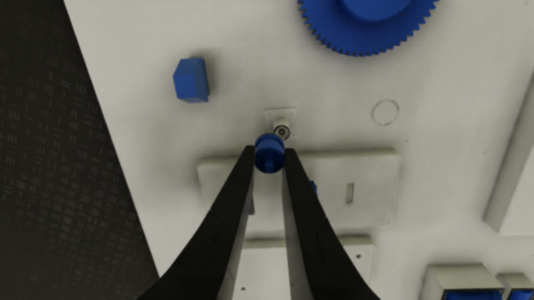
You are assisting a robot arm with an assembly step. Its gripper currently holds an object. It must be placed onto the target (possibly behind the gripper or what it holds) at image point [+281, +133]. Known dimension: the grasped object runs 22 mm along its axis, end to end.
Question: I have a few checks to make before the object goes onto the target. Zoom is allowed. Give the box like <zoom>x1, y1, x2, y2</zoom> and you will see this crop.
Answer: <zoom>210, 90, 310, 190</zoom>
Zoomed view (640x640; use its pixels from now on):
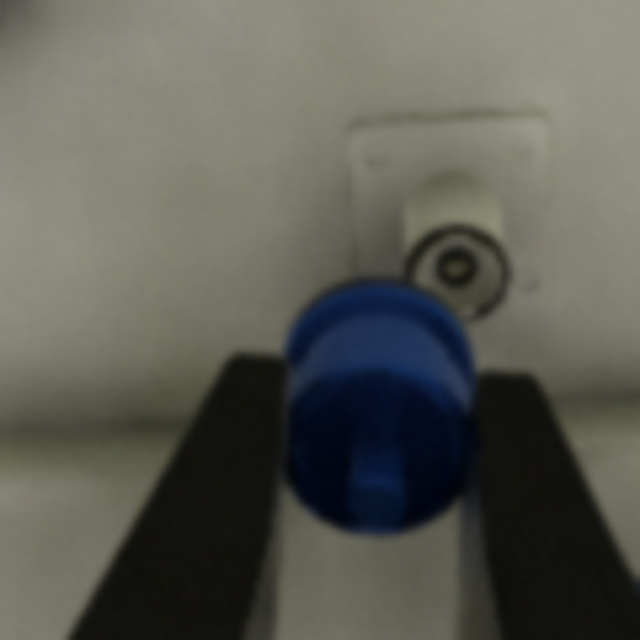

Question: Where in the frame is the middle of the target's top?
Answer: [457, 276]

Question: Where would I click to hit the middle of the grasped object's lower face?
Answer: [377, 362]

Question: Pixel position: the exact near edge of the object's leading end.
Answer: [375, 273]

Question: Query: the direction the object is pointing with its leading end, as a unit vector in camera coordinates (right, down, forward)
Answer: [0.01, -0.43, 0.90]

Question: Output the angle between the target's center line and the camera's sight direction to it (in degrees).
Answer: 20°

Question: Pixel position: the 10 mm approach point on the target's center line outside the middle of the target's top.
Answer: [461, 323]

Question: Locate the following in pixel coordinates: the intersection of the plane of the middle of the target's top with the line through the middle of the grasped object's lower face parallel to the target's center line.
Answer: [379, 329]

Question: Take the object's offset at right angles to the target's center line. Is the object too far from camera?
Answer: Yes

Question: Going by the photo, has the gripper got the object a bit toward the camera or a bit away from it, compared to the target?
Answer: A bit away from the camera, 4.4 mm.
